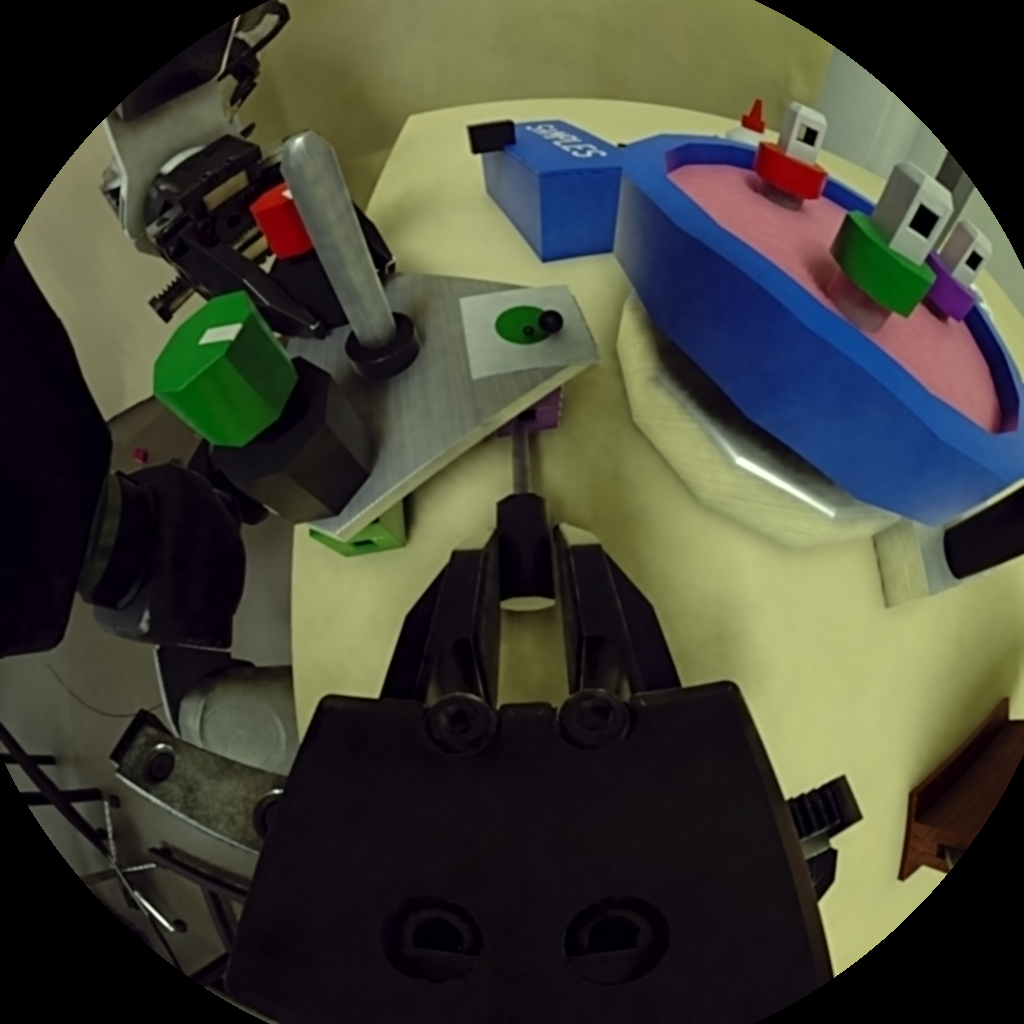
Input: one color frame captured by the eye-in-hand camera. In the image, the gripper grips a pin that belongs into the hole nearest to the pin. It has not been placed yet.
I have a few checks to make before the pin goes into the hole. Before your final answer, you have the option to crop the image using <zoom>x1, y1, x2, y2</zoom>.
<zoom>450, 350, 590, 490</zoom>
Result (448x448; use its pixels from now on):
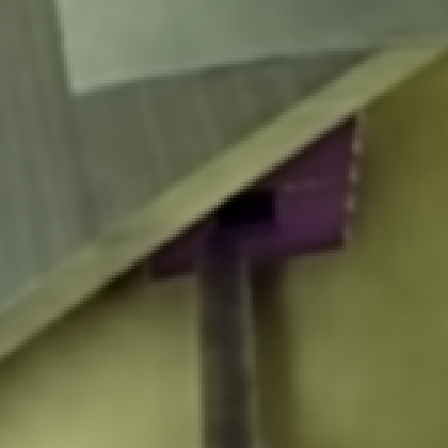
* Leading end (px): (219, 232)
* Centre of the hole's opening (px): (247, 212)
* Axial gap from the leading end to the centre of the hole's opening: 3.8 mm
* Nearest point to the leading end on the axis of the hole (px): (254, 243)
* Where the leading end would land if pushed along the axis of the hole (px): (212, 200)
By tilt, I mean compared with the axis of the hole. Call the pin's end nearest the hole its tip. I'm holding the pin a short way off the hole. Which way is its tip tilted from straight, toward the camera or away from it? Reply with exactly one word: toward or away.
away
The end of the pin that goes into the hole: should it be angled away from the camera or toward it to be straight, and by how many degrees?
Toward the camera, 7°
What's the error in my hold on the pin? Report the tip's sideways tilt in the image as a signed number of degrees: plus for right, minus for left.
7°
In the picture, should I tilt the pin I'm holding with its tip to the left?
Yes
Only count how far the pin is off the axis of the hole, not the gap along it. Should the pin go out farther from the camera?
Yes
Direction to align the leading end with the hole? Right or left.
Right
